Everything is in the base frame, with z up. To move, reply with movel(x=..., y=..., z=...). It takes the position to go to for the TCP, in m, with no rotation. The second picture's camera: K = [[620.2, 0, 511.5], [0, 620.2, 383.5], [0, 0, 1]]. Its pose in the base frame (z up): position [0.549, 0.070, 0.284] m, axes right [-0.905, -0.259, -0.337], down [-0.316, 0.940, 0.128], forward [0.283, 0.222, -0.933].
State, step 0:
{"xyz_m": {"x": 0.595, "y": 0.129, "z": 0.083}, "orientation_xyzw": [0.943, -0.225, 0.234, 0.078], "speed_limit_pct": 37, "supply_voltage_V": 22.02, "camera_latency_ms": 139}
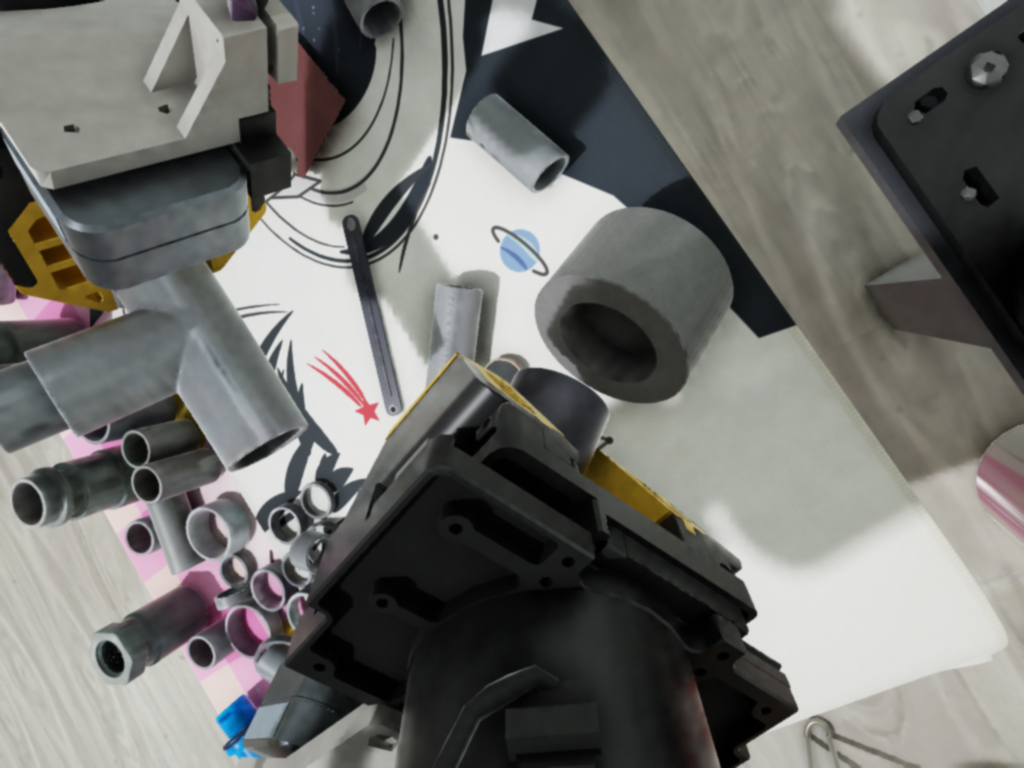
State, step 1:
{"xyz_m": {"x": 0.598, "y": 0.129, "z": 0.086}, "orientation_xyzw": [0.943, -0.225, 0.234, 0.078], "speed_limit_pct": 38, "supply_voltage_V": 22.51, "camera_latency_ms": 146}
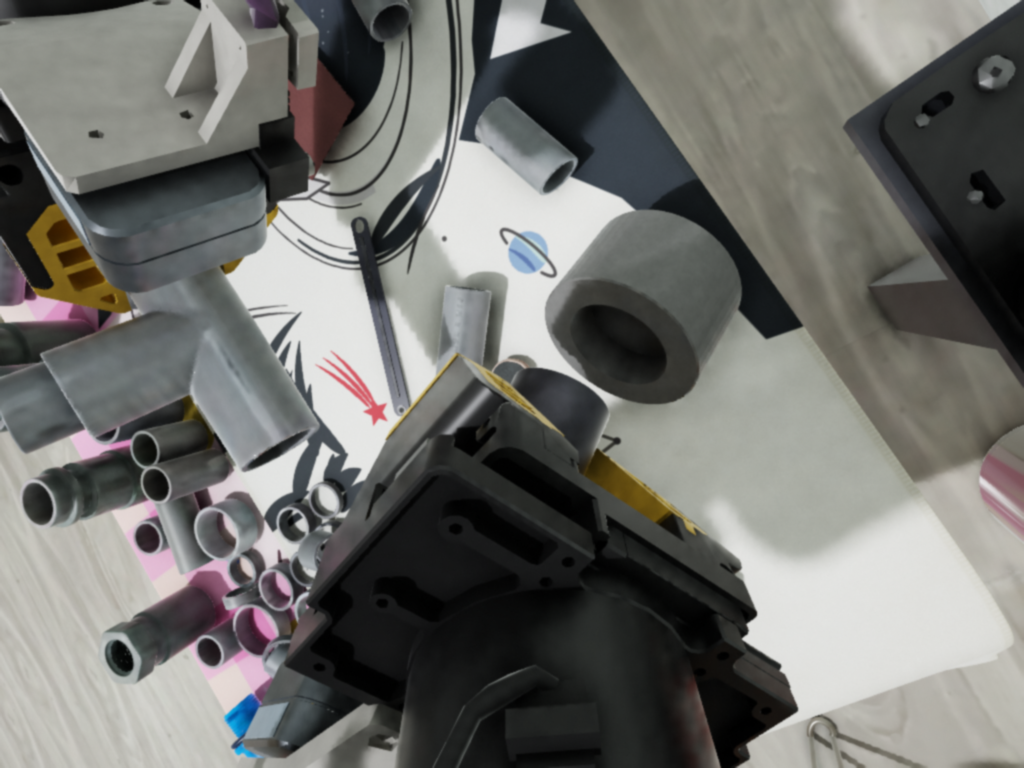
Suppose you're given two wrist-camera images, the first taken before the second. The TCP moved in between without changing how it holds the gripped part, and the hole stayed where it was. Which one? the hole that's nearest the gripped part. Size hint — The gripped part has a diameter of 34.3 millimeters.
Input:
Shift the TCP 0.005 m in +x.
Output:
movel(x=0.603, y=0.129, z=0.086)
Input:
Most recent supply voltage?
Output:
22.51 V
